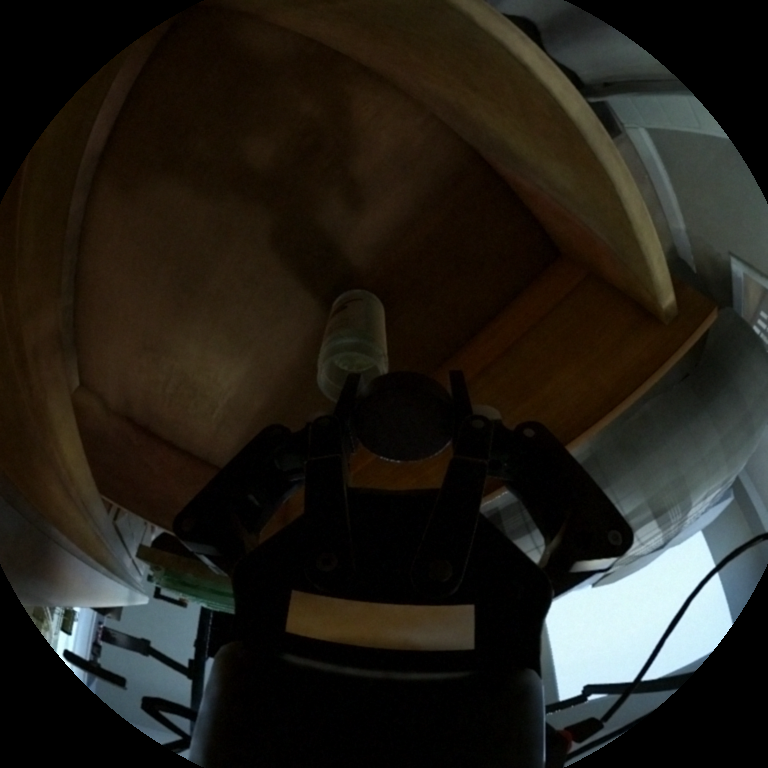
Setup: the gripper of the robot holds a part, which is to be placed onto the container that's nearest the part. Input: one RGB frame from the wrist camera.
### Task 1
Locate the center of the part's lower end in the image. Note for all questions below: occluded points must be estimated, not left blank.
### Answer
[404, 411]
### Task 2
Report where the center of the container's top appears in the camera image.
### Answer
[351, 381]
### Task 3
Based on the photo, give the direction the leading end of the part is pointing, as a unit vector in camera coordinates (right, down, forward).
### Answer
[0.09, -0.58, 0.81]
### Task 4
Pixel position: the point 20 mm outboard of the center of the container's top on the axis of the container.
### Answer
[350, 406]
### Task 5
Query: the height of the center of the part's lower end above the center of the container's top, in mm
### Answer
32.7
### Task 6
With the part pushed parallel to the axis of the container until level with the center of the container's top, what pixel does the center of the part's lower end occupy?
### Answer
[398, 368]
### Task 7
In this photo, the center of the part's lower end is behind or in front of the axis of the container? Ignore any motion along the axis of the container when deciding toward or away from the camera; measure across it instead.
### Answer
in front
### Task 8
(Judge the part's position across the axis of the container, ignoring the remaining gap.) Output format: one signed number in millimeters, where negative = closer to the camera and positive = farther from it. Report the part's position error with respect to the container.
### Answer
-8.2
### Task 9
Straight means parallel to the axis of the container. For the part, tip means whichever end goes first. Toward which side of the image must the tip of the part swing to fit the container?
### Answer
Left
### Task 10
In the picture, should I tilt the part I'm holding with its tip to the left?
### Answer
Yes
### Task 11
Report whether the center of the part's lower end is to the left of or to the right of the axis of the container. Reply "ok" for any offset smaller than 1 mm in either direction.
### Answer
right
